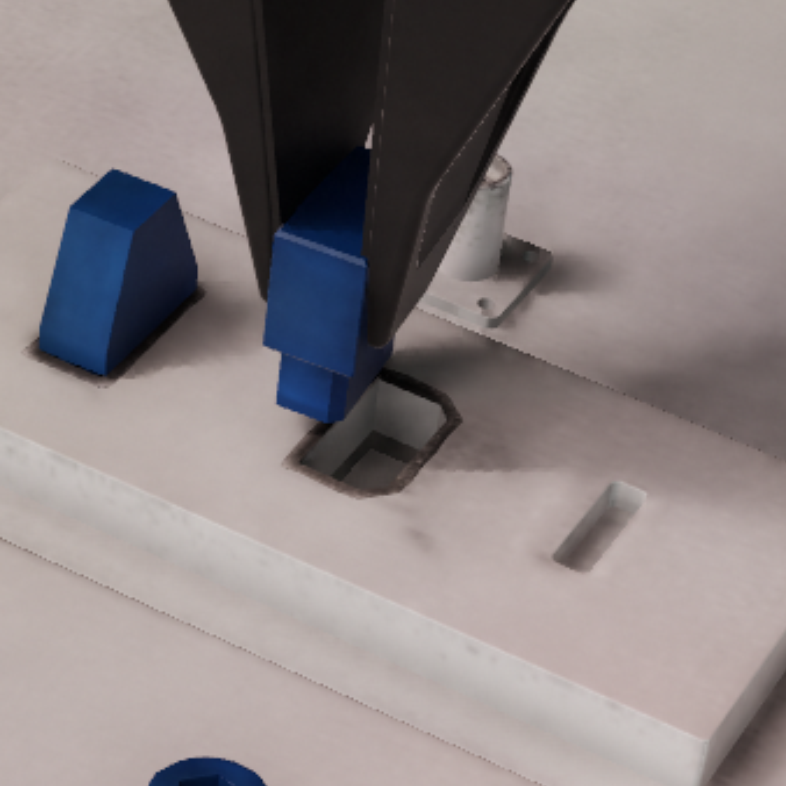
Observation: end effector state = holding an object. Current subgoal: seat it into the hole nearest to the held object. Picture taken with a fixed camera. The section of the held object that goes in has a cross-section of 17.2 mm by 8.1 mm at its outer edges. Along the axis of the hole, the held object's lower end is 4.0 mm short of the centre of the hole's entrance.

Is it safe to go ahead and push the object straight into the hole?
No. Roll the object 5.1° clockwise, as seen from its top. Shift the object 5.9 mm right and 5.2 mm toward the camera. Then guide it straight in.
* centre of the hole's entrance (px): (379,435)
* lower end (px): (337,375)
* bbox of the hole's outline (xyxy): [302, 376, 445, 489]
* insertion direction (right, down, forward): [-0.13, 0.79, 0.60]
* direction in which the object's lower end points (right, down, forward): [-0.12, 0.79, 0.61]
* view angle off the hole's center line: 50.3°
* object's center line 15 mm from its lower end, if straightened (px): (349,275)
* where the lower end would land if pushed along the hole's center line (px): (333,401)
